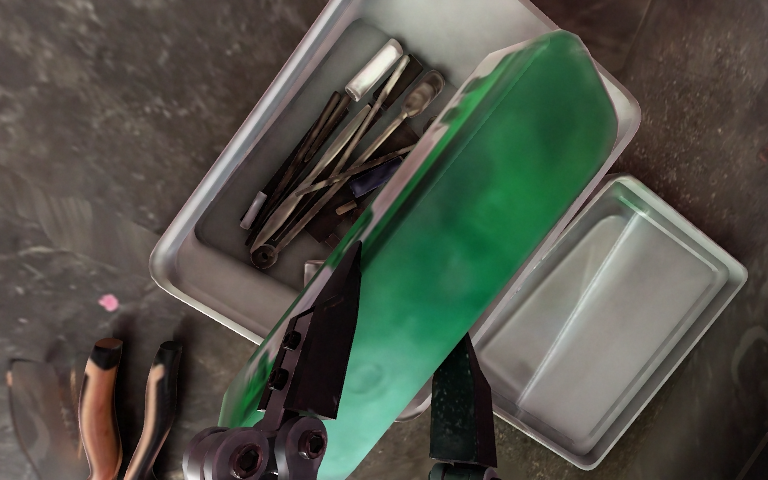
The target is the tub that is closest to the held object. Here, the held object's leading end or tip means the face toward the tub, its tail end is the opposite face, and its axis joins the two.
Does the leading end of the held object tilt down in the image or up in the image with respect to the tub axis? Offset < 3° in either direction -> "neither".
up
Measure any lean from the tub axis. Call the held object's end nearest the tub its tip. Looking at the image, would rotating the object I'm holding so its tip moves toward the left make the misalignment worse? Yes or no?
Yes
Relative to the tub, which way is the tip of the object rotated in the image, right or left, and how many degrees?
Left, 11.7 degrees
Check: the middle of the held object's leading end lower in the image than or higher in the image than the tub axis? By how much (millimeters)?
lower, 37.8 mm
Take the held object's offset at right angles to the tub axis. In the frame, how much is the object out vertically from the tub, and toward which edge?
37.8 mm, toward the bottom edge
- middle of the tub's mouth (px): (408, 187)
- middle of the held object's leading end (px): (391, 261)
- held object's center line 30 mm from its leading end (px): (417, 291)
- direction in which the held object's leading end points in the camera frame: [-0.32, -0.34, 0.89]
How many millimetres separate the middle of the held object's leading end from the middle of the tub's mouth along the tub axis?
Can't tell exactly when looking along the axis: probably 15 to 34 mm. A side view would help.
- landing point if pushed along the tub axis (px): (384, 252)
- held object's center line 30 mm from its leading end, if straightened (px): (403, 275)
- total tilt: 18.4°
